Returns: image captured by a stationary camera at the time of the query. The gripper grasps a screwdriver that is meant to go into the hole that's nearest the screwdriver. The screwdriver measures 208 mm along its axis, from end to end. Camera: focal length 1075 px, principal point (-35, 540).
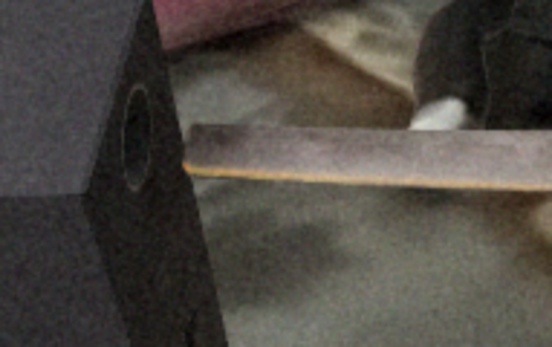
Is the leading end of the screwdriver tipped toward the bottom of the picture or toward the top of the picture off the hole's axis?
up
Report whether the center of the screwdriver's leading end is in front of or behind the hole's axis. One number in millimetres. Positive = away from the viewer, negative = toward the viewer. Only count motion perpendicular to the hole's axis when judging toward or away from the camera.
1.7
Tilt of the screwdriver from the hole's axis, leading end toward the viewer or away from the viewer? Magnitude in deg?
toward, 10 degrees
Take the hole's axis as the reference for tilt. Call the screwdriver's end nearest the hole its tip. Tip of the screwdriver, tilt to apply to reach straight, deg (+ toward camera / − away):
-10°
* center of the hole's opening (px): (137, 137)
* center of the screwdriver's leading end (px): (182, 149)
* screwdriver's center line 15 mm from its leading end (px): (354, 157)
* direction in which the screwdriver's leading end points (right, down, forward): [-0.96, -0.13, 0.24]
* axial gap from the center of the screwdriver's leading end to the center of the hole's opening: 3.8 mm
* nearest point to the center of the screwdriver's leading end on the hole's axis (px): (178, 135)
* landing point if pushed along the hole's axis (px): (142, 151)
